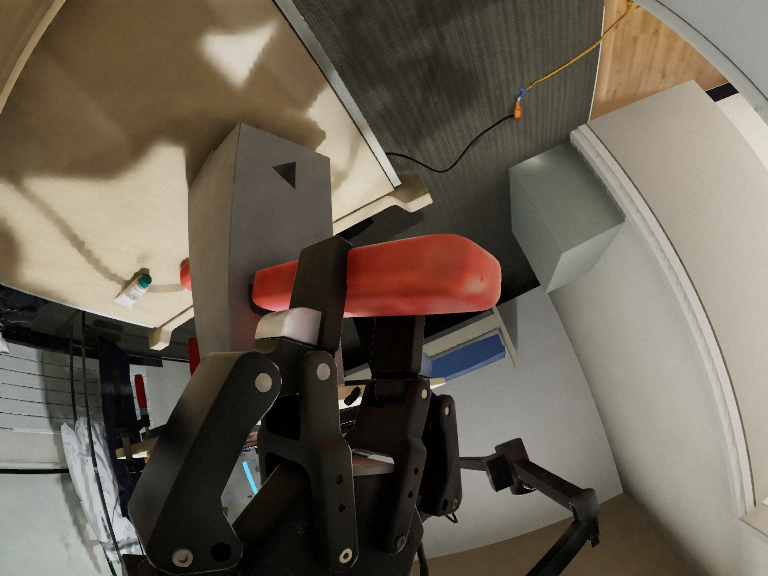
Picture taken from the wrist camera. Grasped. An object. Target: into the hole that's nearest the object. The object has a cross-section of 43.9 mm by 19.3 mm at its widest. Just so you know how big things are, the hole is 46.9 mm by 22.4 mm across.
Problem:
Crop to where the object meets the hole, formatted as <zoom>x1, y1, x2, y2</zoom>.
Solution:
<zoom>150, 60, 560, 470</zoom>
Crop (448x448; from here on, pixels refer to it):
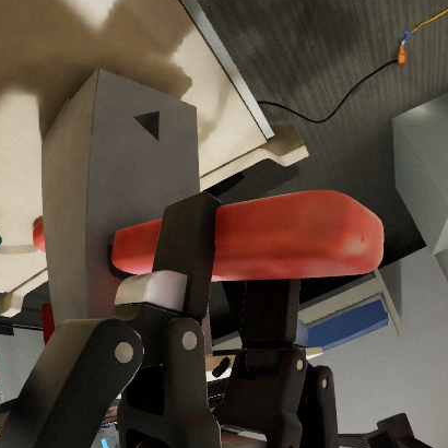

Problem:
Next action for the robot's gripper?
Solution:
Swing the object's tail end 5 degrees toward the top of the picture and 5 degrees further from the camera, pivoting on its leading end. Turn it 8 degrees anticlockwise, as seen from its tail end. Then guide it straight in.

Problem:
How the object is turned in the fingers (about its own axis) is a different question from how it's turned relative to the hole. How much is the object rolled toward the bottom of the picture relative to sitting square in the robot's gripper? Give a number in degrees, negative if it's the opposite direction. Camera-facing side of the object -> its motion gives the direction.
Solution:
7

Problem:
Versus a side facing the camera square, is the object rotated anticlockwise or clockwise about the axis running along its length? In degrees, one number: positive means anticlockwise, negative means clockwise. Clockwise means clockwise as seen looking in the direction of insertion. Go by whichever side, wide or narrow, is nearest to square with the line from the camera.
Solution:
-17
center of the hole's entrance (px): (151, 257)
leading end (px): (154, 257)
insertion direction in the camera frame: [-0.76, 0.19, 0.62]
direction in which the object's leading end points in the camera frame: [-0.73, 0.08, 0.68]
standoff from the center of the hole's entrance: 2.0 mm
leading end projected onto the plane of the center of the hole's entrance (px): (151, 257)
